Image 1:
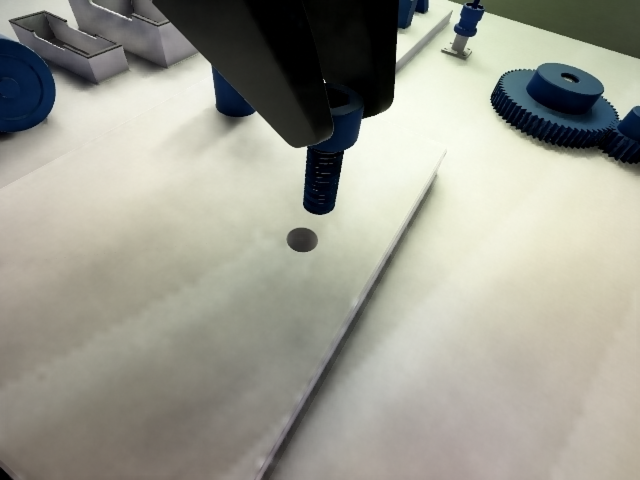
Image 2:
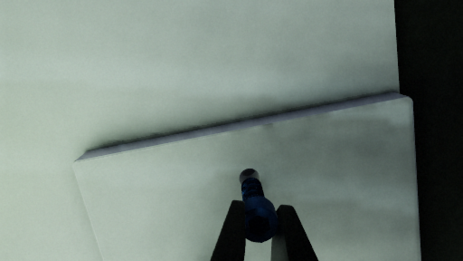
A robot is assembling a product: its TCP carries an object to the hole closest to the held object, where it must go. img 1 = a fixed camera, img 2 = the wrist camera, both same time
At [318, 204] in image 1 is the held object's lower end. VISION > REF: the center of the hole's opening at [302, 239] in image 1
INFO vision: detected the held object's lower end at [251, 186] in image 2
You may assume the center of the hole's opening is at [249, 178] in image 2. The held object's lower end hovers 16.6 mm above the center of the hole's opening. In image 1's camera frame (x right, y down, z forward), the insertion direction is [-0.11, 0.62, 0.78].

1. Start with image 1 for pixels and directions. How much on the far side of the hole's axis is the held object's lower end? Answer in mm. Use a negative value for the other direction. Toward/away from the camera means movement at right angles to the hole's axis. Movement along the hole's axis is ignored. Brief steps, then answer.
Image 1: leading end at [318, 204], hole at [302, 239]
Image 2: leading end at [251, 186], hole at [249, 178]
Let g be the gap along the axis, d the offset away from image 1's camera, and s the offset to the right in image 1
s ≈ 3.2 mm
In image 1 it looks 9.3 mm out along the axis: 0.62 g + 0.78 d - 0.02 s = 9.3
In image 2 it looks -0.1 mm across the axis (right is positive): -0.92 d - 0.39 s = -0.1
Solving: g = 16.7 mm, d = -1.2 mm
=> -1.2
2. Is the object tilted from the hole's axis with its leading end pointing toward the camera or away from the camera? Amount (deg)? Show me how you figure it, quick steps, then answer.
Leading end at [318, 204]
20 mm back along its center line: [327, 135]
If it were straight, that would be at [329, 137]
The difference has a component of 1.4 px away from the camera
At about 2.83 px/mm, that's 1.4 / 2.83 = 0.5 mm
Its tail end leans asin(0.5 / 20) = 1° that way, so its leading end points toward the camera
=> Toward, 1 degree
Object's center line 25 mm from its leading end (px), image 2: [257, 220]
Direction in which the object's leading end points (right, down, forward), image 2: [-0.03, -0.28, 0.96]
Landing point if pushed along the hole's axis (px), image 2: [247, 171]
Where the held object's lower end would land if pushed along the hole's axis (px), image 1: [312, 244]
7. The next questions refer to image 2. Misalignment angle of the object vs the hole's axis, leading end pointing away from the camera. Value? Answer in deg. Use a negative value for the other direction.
-2
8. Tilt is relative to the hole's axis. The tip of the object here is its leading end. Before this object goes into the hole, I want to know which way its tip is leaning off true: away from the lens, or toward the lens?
Toward the lens
